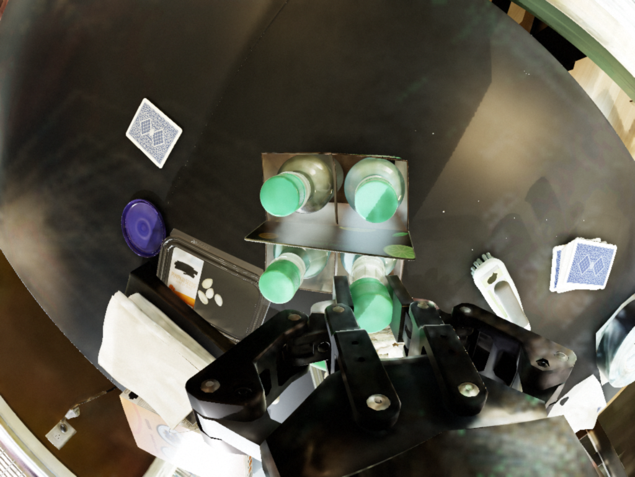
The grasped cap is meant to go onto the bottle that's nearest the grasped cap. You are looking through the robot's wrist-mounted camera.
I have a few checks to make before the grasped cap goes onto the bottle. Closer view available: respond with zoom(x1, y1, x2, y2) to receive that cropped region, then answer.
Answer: zoom(330, 240, 430, 340)
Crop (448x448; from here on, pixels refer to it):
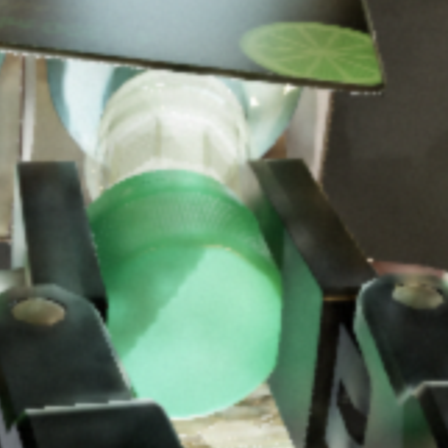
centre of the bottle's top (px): [170, 222]
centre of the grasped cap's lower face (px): [163, 257]
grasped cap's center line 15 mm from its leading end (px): [181, 313]
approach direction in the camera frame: [0.17, -0.27, 0.95]
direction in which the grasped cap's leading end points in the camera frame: [0.01, -0.26, 0.97]
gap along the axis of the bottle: 17.0 mm
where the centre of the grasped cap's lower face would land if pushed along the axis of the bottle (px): [166, 201]

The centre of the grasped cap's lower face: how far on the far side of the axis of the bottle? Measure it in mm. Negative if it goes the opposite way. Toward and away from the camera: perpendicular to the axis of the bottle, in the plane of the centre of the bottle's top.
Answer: -3.2

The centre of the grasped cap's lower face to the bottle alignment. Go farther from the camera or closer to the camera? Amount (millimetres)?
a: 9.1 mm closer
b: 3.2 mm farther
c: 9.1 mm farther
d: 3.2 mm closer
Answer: b

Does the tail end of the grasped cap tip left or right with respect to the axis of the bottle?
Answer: right

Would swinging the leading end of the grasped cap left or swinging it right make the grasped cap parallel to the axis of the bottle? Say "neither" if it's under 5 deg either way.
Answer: right

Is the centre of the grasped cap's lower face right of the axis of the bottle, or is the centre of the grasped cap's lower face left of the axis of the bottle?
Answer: left

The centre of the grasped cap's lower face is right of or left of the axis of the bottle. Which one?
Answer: left
